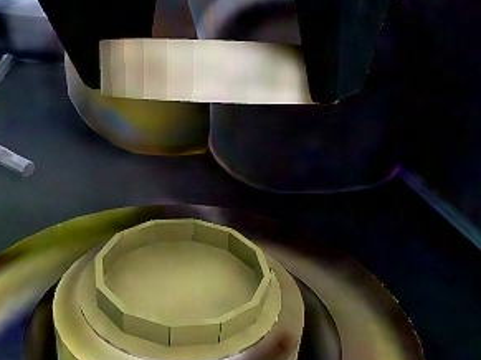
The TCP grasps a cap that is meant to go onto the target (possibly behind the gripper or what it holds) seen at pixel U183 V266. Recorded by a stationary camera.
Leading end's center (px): (220, 97)
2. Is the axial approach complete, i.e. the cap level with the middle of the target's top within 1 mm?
No
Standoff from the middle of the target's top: 32.9 mm
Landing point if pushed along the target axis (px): (208, 252)
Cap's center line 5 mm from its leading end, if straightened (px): (222, 69)
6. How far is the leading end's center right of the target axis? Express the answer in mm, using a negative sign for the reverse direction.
4.8
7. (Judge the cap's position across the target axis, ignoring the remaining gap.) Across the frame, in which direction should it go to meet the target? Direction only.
left
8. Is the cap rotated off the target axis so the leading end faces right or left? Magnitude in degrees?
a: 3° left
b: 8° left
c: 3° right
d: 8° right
c
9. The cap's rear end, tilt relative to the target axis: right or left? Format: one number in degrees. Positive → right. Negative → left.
-3
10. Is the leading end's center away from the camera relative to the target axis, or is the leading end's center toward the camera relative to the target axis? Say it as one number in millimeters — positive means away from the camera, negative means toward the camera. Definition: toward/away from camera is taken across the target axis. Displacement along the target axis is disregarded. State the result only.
5.2
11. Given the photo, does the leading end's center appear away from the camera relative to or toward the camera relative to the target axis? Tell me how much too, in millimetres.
Away, 5.2 mm
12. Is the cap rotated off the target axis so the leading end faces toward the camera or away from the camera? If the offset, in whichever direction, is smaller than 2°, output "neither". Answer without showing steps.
Toward
